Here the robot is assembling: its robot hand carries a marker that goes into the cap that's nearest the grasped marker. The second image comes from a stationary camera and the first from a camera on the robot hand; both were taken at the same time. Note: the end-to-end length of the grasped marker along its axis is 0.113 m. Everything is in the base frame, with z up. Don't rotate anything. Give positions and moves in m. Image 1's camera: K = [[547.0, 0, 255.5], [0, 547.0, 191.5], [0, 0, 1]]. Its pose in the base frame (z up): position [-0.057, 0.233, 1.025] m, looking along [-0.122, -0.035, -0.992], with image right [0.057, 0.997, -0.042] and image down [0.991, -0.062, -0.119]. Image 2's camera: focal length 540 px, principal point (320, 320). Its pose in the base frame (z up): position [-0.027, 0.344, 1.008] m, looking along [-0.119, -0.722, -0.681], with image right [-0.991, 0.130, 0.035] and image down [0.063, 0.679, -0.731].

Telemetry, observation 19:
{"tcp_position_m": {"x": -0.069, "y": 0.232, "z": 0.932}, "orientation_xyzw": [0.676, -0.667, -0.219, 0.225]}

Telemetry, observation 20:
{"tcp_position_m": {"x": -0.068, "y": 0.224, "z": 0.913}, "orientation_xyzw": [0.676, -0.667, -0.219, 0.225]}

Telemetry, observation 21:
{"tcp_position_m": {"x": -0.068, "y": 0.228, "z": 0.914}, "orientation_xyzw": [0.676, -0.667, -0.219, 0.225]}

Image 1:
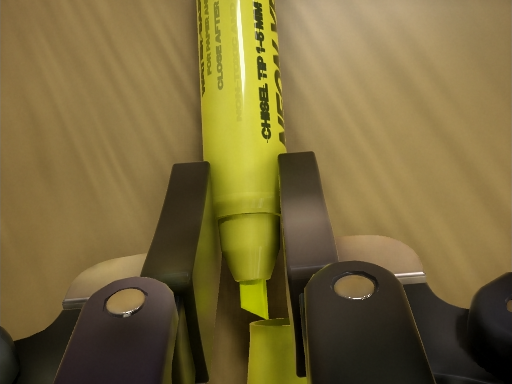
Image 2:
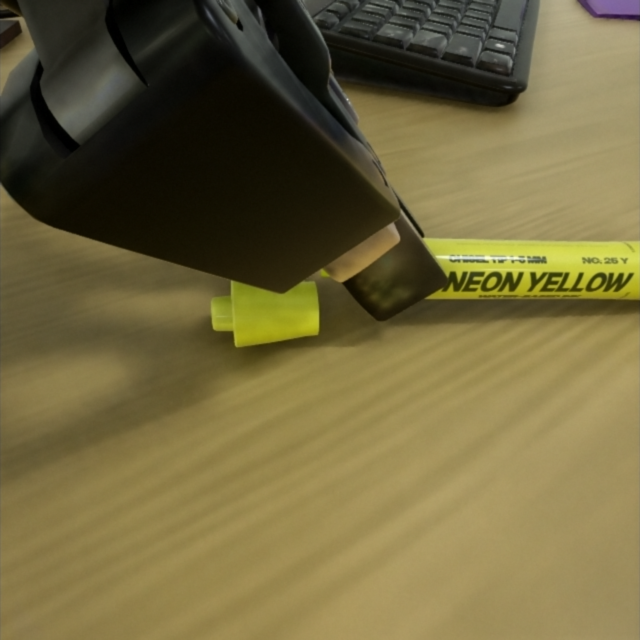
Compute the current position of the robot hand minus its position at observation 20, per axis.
{"x": 0.000, "y": 0.004, "z": 0.001}

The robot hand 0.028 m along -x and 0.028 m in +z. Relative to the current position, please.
{"x": -0.028, "y": 0.000, "z": 0.028}
